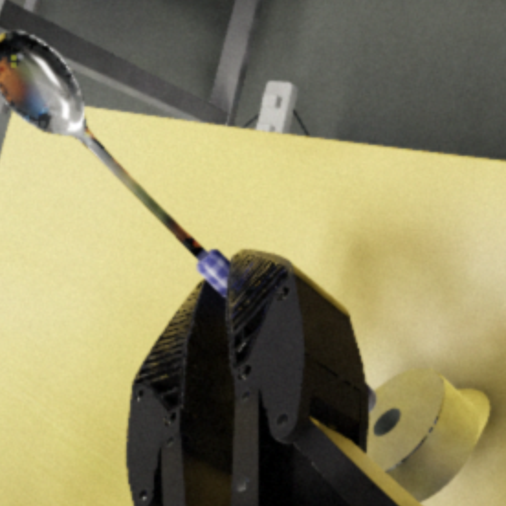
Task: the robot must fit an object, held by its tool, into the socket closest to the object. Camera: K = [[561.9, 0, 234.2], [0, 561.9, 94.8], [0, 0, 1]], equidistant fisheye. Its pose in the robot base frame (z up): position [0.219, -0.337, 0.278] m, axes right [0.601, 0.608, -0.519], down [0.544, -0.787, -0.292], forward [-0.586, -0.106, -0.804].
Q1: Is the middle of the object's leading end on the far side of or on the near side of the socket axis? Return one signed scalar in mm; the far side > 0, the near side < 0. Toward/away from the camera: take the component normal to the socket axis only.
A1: 6.0
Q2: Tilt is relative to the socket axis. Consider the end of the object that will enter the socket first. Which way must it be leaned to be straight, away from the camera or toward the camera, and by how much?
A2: Toward the camera, 8°
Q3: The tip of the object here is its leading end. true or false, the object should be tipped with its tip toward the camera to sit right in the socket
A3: true
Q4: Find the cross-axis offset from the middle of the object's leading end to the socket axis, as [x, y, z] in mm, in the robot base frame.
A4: [3.2, 2.3, 4.5]
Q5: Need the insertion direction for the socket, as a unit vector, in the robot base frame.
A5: [0.83, -0.13, -0.54]
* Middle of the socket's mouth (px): (386,421)
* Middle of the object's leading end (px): (369,407)
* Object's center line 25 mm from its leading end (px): (332,376)
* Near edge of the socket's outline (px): (393,427)
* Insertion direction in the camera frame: [0.70, 0.71, -0.04]
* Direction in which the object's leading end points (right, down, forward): [0.68, 0.73, 0.09]
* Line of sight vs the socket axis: 58 degrees
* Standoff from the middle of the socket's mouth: 7.9 mm
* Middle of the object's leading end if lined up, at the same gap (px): (374,411)
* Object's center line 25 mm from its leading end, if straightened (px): (329,373)
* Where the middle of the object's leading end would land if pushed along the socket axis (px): (381,417)
